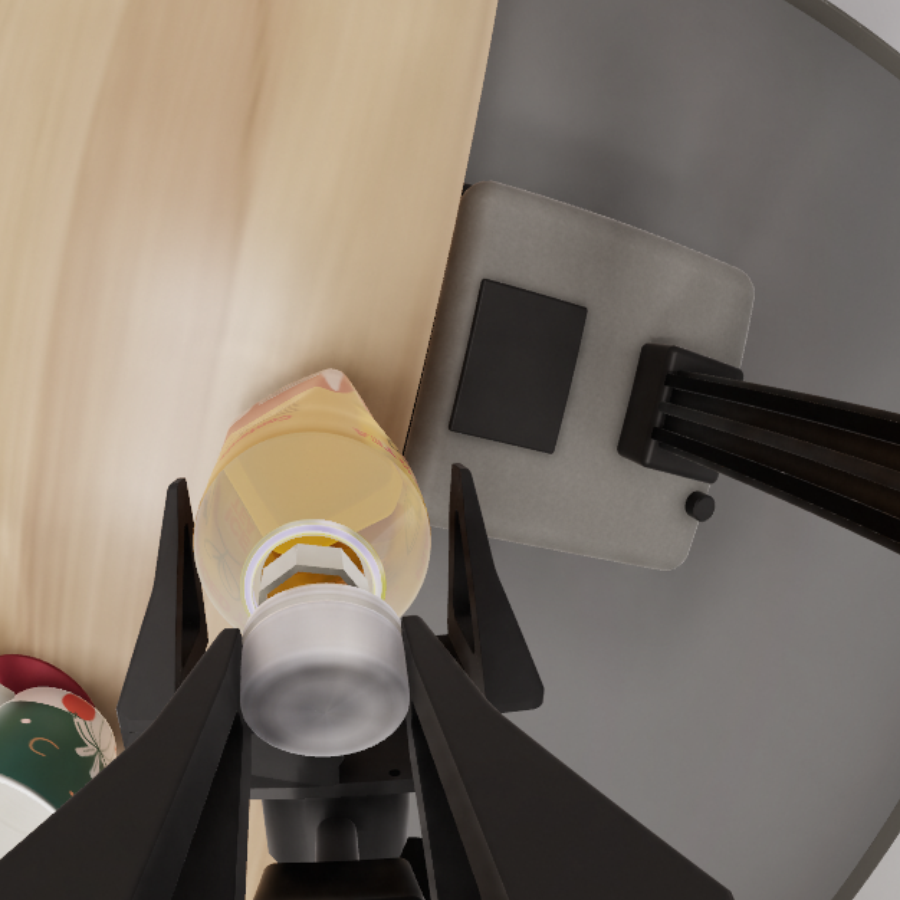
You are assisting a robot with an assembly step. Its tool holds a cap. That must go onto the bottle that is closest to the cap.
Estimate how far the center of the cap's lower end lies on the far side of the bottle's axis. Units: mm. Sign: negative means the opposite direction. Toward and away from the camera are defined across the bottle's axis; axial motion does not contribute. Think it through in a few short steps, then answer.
Leading end at [323, 644], bottle at [313, 618]
Gap along the axis ≈ 10.9 mm
Pushed straight on, it lands at [322, 619]
Its miss has a component of 0.5 px to the far side
Scale that way ≈ 4.5 px/mm
Offset = 0.5 / 4.5 = 0.1 mm
Final answer: +0.1

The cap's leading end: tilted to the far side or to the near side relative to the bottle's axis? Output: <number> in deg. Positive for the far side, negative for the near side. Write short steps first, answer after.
If it were straight, the cap would be seen about 28° from end-on
It's seen about 45° from end-on
Its back end leans 45 - 28 = 17° to the far side, so its leading end points to the near side
Final answer: -17
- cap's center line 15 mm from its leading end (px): [325, 707]
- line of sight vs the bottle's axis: 26 deg
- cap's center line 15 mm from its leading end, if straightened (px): [324, 687]
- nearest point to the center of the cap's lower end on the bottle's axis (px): [313, 644]
